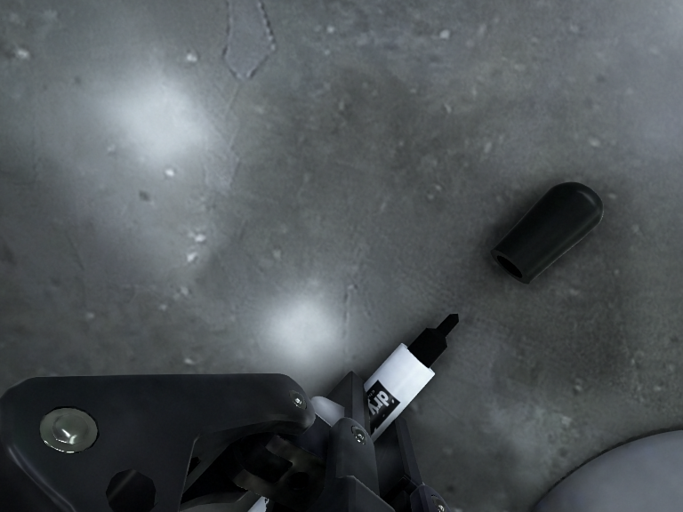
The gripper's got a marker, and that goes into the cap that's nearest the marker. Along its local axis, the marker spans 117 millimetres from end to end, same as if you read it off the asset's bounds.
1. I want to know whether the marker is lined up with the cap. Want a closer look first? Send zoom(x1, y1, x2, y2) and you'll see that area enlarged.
zoom(370, 240, 540, 410)
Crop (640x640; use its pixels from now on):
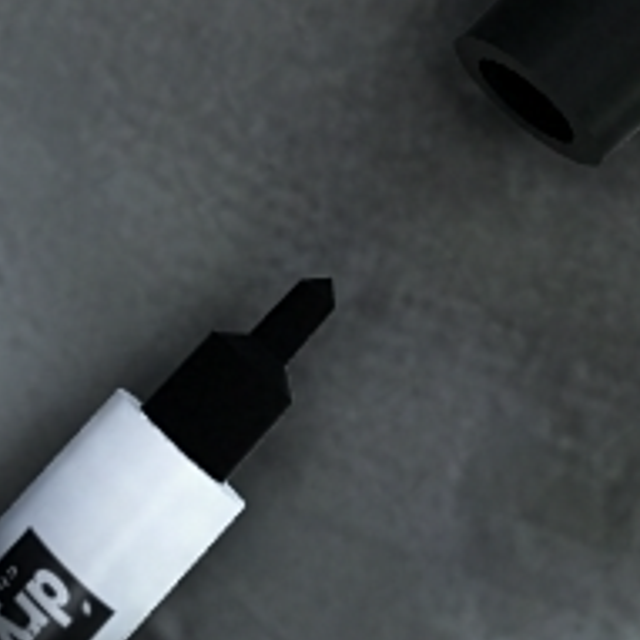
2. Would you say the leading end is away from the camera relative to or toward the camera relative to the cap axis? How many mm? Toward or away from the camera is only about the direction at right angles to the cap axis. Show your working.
Leading end at x=332, y=277, cap at x=525, y=100
Gap along the axis ≈ 23.4 mm
Pushed straight in, it lands at x=517, y=102
Its miss has a component of 6.8 px away from the camera
Scale that way ≈ 2.99 px/mm
Offset = 6.8 / 2.99 = 2.3 mm
So: Away, 2.3 mm
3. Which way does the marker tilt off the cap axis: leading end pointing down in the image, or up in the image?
Up
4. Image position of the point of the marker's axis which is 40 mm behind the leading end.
x=43, y=597
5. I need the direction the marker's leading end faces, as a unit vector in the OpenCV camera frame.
[0.67, -0.74, -0.01]
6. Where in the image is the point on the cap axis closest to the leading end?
x=336, y=278
